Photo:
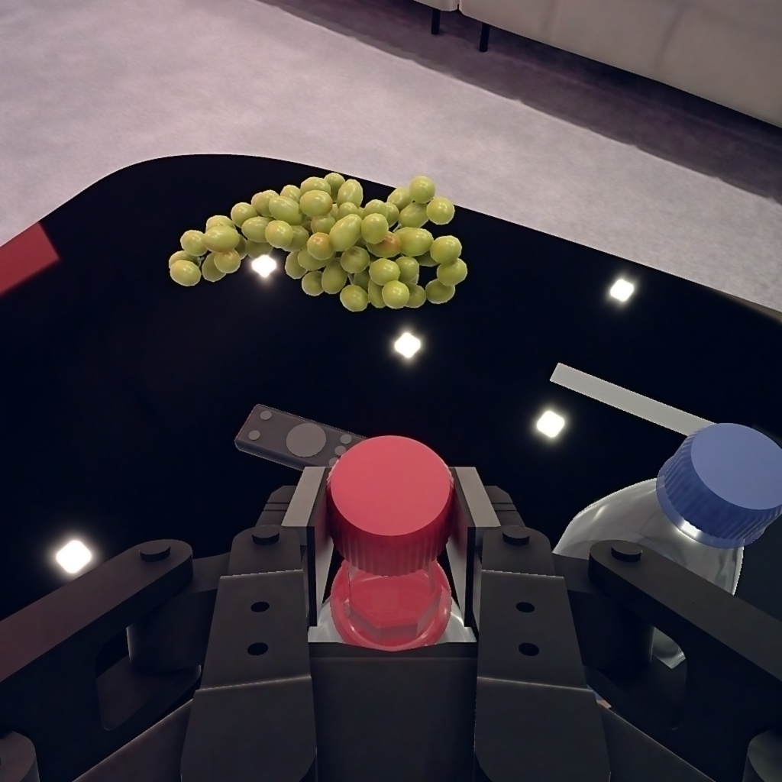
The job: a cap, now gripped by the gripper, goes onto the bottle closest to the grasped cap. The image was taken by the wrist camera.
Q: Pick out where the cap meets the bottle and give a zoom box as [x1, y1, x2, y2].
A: [250, 410, 520, 680]
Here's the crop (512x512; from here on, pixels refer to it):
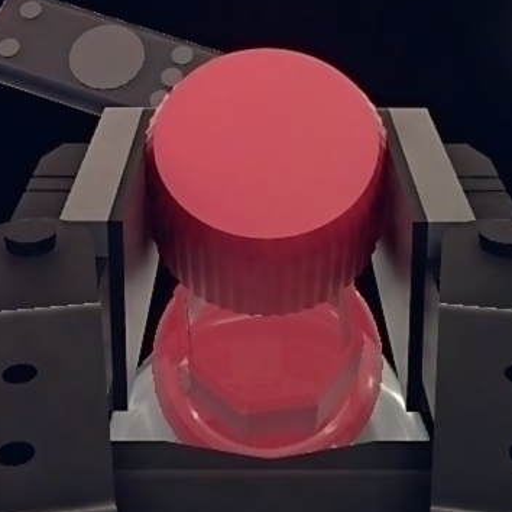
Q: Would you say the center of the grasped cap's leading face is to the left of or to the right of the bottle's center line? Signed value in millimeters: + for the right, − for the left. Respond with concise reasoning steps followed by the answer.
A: Lower end at (266, 206), bottle at (267, 316)
Gap along the axis ≈ 5.4 mm
Pushed straight on, it lands at (265, 223)
Its miss has a component of 2.6 px to the left
Scale that way ≈ 7.65 px/mm
Offset = 2.6 / 7.65 = 0.3 mm
So: -0.3
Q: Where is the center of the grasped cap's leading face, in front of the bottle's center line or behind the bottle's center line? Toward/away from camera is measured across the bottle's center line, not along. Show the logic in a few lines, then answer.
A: Lower end at (266, 206), bottle at (267, 316)
Gap along the axis ≈ 5.4 mm
Pushed straight on, it lands at (265, 223)
Its miss has a component of 92.2 px away from the viewer
Scale that way ≈ 7.36 px/mm
Offset = 92.2 / 7.36 = 12.5 mm
So: behind
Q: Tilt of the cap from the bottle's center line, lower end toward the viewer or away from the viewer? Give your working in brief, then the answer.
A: If it were straight, the cap would be seen about 25° from end-on
It's seen about 31° from end-on
Its top leans 31 - 25 = 6° away from the viewer, so its lower end points toward the viewer
So: toward
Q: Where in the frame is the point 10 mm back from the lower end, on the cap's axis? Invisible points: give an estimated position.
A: (266, 164)
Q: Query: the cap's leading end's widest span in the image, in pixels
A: 233
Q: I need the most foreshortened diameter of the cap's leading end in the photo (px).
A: 205
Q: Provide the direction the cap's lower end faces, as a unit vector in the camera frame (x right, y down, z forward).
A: [0.00, 0.67, 0.74]
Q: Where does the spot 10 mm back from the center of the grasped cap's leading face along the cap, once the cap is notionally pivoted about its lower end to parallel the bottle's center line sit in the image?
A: (266, 172)
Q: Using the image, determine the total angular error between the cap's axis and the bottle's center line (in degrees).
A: 6
